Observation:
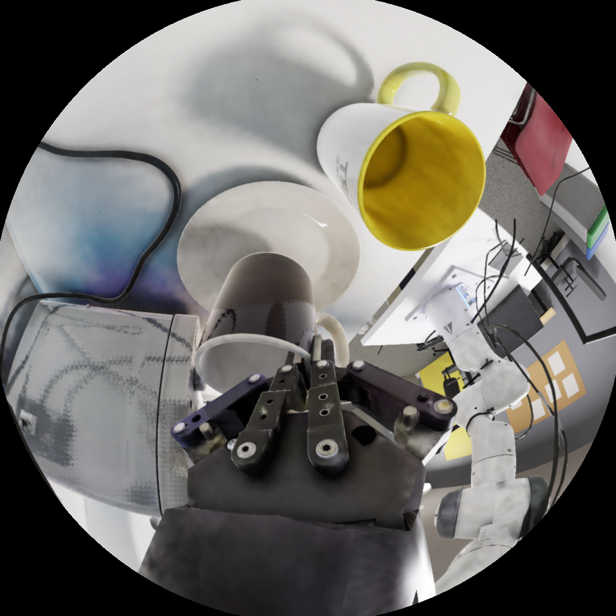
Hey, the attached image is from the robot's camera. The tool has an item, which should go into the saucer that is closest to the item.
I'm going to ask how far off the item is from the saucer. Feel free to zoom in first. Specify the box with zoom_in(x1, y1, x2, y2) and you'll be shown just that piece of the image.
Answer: zoom_in(80, 110, 420, 450)
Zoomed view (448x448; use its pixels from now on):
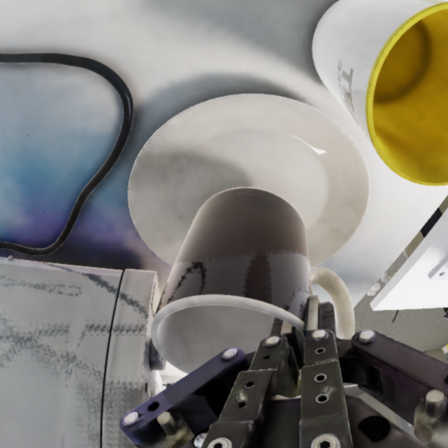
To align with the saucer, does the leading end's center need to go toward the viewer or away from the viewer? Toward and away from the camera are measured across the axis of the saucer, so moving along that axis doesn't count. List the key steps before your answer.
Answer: Leading end at [249, 236], saucer at [250, 215]
Gap along the axis ≈ 11.9 mm
Pushed straight in, it lands at [248, 225]
Its miss has a component of 9.8 px away from the viewer
Scale that way ≈ 0.94 px/mm
Offset = 9.8 / 0.94 = 10.4 mm
So: Toward
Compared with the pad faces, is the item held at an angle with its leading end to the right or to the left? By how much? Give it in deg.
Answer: Left, 1 deg
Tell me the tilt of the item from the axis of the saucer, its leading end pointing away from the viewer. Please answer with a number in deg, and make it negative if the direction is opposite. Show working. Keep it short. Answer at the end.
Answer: If it were straight, the item would be seen about 46° from end-on
It's seen about 37° from end-on
Its tail end leans 46 - 37 = 9° toward the viewer, so its leading end points away from the viewer
So: 9
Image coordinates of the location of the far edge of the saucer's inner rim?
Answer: [254, 283]
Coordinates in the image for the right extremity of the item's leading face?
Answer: [305, 237]
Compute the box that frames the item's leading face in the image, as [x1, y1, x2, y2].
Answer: [194, 186, 305, 275]
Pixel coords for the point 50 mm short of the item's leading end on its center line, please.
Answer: [241, 283]
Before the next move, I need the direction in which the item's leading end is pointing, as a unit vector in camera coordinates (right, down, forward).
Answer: [-0.03, -0.66, 0.75]
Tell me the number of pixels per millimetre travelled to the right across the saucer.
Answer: 1.3
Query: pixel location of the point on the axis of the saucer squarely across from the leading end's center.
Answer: [250, 226]
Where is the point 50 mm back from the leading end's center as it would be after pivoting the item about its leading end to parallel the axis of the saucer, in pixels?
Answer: [253, 291]
